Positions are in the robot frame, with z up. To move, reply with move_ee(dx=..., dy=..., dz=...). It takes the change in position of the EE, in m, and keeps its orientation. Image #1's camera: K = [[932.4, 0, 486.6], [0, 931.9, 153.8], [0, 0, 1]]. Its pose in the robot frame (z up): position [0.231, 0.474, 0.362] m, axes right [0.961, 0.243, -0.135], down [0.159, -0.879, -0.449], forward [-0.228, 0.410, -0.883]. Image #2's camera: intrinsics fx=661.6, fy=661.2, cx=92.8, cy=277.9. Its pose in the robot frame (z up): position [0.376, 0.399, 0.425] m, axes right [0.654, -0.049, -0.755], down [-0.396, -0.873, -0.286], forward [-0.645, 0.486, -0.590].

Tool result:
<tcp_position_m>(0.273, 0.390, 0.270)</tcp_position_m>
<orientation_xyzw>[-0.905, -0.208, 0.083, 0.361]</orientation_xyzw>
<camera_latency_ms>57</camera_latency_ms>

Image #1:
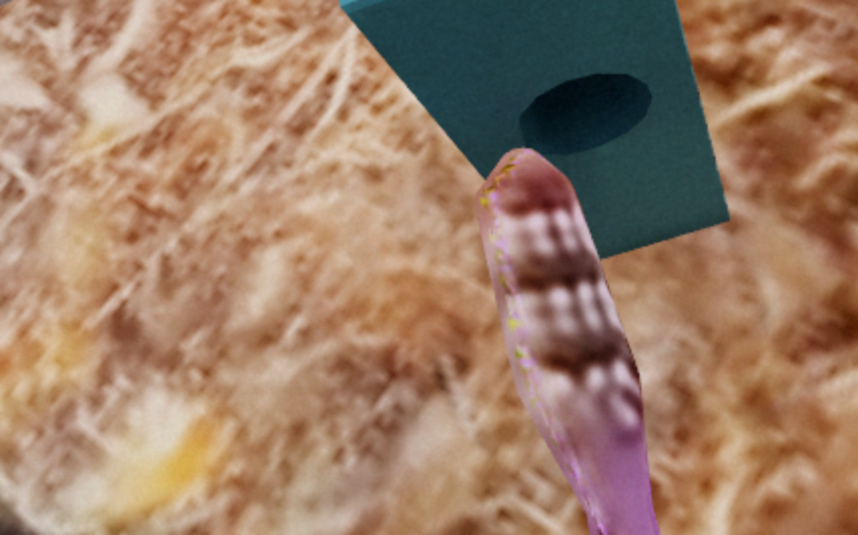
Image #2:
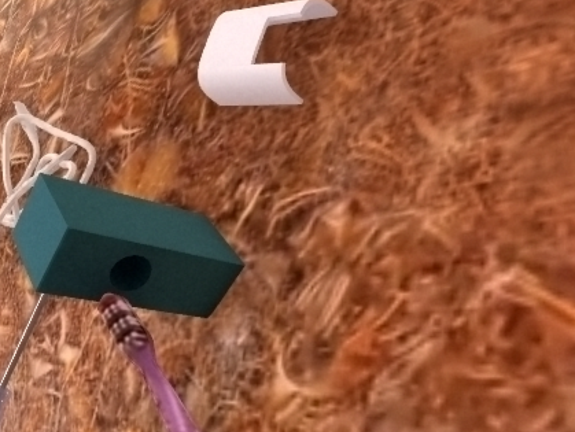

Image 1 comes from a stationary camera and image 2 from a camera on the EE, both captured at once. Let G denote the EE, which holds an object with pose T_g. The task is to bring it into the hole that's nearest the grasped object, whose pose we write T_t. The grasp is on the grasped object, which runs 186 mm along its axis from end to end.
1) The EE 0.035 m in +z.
move_ee(dx=0.000, dy=0.000, dz=0.035)

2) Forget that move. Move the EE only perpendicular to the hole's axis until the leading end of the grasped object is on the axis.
move_ee(dx=0.009, dy=0.004, dz=-0.008)
